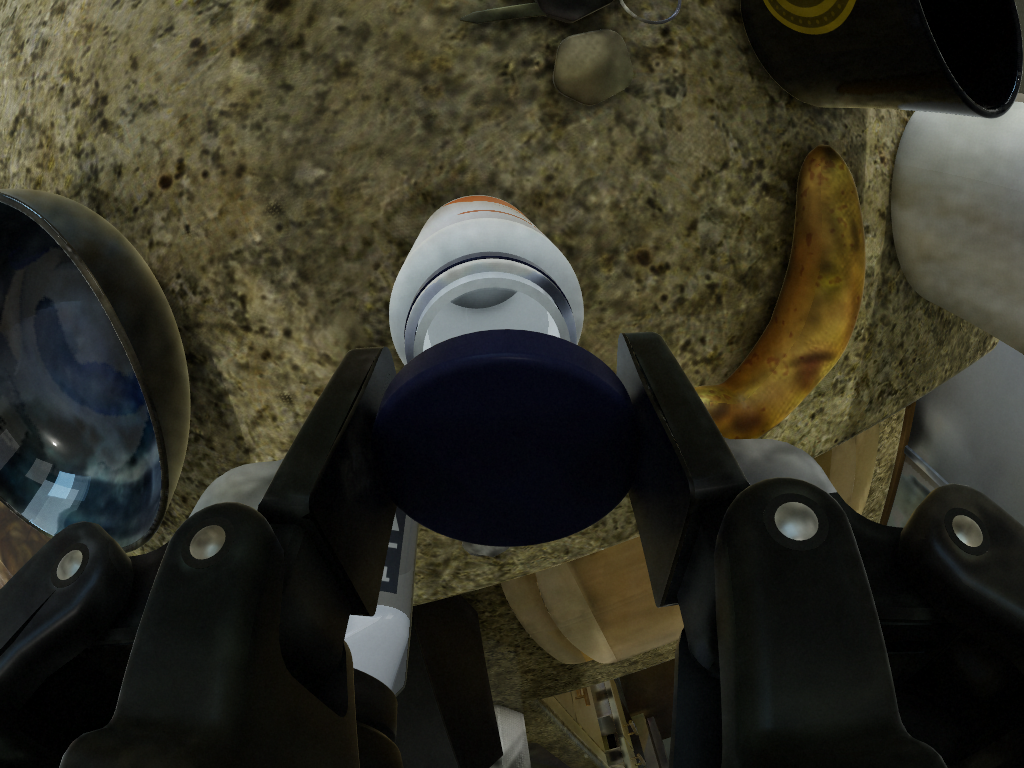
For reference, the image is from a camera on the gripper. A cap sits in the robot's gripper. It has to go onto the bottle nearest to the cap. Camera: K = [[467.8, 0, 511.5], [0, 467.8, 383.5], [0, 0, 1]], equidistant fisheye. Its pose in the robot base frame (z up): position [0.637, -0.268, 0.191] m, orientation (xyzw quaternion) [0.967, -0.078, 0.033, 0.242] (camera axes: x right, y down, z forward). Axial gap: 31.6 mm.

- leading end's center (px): [506, 441]
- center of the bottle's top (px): [492, 354]
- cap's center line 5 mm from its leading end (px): [506, 465]
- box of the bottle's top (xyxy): [412, 277, 570, 422]
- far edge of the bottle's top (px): [503, 421]
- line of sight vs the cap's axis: 43.6 degrees
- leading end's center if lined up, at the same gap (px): [506, 441]
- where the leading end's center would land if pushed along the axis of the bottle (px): [492, 354]
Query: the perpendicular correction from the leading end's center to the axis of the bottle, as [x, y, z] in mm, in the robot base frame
[0.0, 0.0, 0.0]
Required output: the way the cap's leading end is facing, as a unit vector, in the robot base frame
[0.11, 0.14, -0.98]
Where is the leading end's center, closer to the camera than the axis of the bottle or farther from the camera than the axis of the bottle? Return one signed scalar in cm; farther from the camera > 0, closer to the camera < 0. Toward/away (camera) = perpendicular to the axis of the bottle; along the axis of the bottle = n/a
0.00
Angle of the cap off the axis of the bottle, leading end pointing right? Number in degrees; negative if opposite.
6.5
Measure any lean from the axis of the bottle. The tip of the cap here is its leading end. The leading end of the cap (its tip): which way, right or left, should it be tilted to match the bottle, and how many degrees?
Left, 6.5°
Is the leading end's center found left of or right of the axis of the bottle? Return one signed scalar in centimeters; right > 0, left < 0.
0.00
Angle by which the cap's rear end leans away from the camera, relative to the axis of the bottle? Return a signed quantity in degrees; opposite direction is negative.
8.2
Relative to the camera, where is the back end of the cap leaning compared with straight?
Away from the camera
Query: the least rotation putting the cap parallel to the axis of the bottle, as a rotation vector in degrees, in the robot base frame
[-8, 7, 0]
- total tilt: 10.4 degrees
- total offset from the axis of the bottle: 0.00 cm
